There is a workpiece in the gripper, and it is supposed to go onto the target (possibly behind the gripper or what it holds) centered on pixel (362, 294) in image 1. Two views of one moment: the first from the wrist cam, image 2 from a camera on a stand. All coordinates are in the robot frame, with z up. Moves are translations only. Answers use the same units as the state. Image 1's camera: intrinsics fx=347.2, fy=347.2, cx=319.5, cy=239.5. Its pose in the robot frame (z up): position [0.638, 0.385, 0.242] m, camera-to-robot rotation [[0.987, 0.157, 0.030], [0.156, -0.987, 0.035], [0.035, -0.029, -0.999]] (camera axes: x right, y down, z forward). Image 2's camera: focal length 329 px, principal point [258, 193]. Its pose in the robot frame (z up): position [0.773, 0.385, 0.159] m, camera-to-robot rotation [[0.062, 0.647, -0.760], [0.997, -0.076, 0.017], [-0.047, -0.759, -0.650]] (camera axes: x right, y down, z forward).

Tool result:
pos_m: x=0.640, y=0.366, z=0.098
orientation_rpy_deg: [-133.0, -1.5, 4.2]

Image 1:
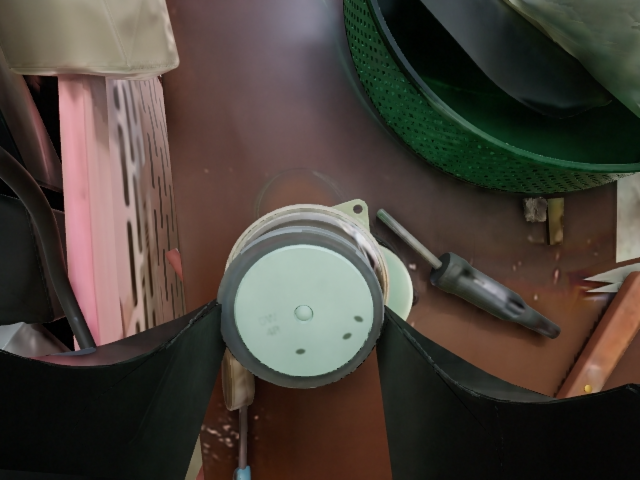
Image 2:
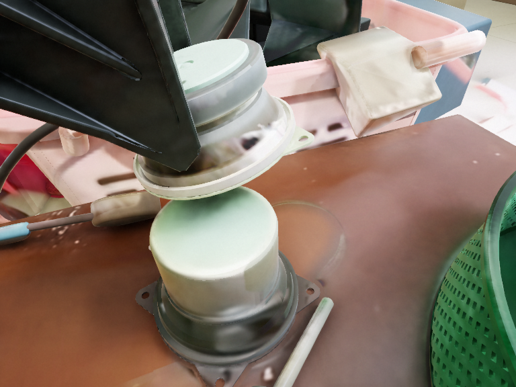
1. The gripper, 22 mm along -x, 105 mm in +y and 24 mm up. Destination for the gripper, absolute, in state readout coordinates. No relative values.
x=0.618, y=0.471, z=0.122
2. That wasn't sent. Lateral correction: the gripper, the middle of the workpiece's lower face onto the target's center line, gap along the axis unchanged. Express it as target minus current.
x=0.030, y=-0.003, z=0.000
